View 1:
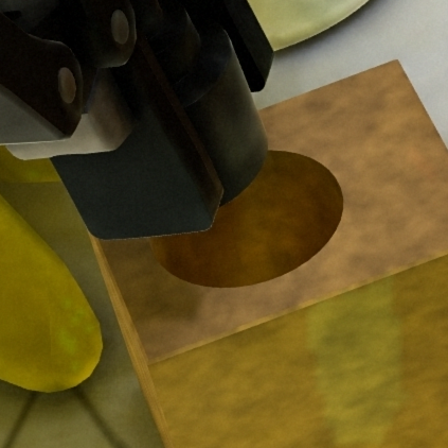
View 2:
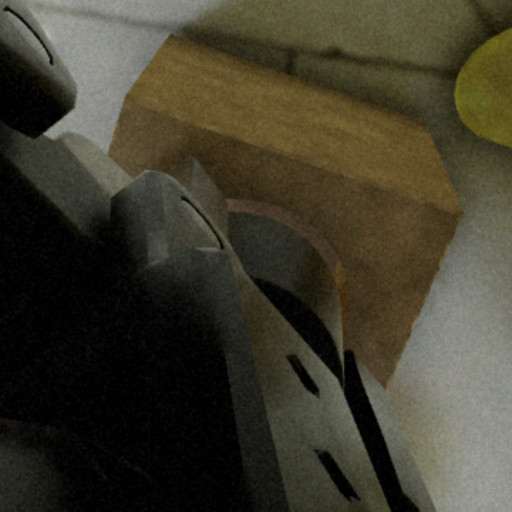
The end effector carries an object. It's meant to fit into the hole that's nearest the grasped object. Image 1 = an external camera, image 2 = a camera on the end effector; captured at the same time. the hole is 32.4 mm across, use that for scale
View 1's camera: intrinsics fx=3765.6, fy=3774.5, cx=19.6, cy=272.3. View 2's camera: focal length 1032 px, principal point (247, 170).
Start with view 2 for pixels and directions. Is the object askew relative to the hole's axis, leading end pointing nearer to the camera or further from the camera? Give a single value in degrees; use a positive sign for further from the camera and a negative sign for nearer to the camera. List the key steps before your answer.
If it were straight, the object would be seen about 26° from end-on
It's seen about 21° from end-on
Its back end leans 26 - 21 = 5° nearer to the camera, so its leading end points further from the camera
Answer: +5
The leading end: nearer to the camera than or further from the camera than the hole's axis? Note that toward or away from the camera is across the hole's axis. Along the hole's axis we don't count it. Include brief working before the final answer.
View 2: leading end at (234, 311), hole at (237, 304)
View 1: leading end at (188, 163), hole at (245, 217)
Let g be the gap along the axis, d the offset away from view 2's camera, and s the offset to the right in view 2
s ≈ -0.3 mm
In view 2 it looks 0.9 mm out along the axis: 0.43 g + 0.9 d = 0.9
In view 1 it looks 10.9 mm out along the axis: 0.76 g + 0.18 d + 0.62 s = 10.9
Solving: g = 16.2 mm, d = -6.7 mm
Answer: Nearer
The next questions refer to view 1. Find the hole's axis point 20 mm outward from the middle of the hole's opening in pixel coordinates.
(218, 125)
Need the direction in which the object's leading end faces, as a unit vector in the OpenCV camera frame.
[0.32, 0.68, 0.66]
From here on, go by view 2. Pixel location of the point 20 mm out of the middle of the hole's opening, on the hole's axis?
(227, 371)
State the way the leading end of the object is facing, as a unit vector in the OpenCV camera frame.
[0.05, -0.23, 0.97]
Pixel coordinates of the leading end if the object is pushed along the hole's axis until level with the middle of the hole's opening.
(242, 261)
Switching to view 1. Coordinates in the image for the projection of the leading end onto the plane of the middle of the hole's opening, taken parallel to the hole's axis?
(211, 237)
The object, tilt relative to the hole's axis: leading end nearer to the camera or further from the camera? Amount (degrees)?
Further, 1°
